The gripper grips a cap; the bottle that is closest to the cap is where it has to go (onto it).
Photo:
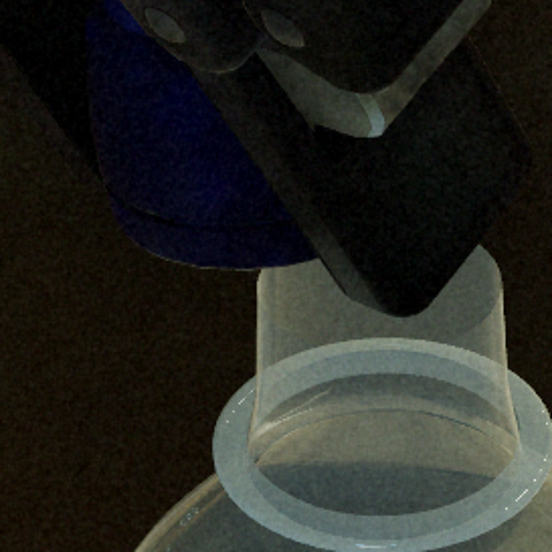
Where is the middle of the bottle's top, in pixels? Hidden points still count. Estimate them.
(379, 283)
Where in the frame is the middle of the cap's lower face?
(270, 193)
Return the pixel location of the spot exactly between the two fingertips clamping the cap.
(315, 182)
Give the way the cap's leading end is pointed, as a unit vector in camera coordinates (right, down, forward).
[0.10, 0.88, 0.47]
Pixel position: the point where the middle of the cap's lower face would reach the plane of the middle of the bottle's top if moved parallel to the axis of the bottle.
(272, 245)
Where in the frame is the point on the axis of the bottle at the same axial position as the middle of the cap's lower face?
(378, 230)
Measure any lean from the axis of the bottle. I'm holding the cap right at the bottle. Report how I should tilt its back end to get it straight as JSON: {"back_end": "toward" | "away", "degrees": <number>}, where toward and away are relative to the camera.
{"back_end": "toward", "degrees": 4}
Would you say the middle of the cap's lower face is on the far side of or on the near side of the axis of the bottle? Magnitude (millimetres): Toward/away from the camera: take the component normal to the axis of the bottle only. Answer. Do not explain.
7.1 mm to the far side
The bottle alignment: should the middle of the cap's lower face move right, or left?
right
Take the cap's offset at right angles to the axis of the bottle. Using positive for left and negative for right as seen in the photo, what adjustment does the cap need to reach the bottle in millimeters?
-10.0 mm
